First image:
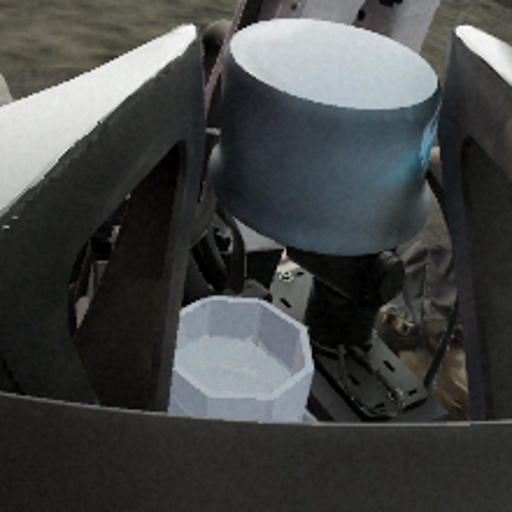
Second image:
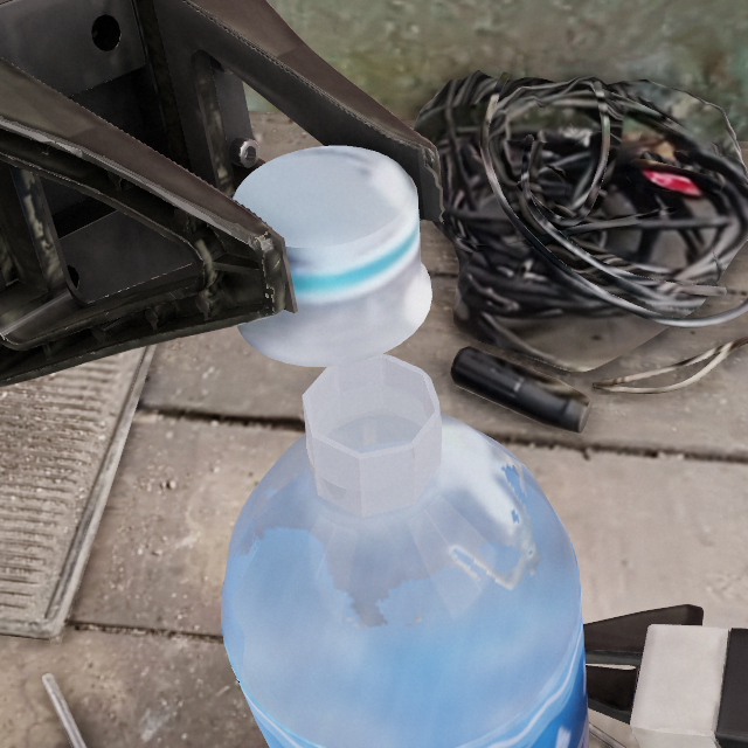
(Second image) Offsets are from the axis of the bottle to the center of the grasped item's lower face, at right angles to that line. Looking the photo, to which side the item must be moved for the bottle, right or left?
Right

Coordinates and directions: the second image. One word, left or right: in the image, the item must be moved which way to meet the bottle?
right

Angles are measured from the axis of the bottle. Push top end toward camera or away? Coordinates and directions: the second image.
toward

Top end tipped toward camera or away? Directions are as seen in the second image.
away

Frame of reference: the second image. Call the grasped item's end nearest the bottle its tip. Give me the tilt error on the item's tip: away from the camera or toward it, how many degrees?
Toward the camera, 4.7°

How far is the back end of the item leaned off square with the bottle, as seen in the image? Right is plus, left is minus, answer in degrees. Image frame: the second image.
-2.9°

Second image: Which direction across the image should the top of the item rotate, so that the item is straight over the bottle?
Right

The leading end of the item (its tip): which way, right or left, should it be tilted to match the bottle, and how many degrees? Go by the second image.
Left, 2.9°

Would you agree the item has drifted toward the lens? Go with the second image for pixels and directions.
Yes
